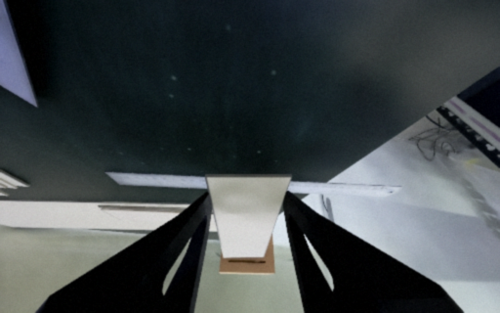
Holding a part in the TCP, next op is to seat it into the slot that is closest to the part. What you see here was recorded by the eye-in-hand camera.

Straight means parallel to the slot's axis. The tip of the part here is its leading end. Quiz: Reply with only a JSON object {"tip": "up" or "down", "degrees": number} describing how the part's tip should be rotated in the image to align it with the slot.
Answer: {"tip": "up", "degrees": 9}
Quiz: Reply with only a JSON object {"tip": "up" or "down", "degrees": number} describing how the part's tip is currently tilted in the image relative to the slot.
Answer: {"tip": "down", "degrees": 9}
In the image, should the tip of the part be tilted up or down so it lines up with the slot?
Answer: up
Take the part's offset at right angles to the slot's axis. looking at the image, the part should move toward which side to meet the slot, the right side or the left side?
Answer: the right side
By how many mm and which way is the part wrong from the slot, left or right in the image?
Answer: 8 mm left
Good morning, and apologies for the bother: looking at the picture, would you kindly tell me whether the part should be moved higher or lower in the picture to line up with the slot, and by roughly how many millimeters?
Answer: Lower, by 3 mm
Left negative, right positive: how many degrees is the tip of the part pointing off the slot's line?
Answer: 4°
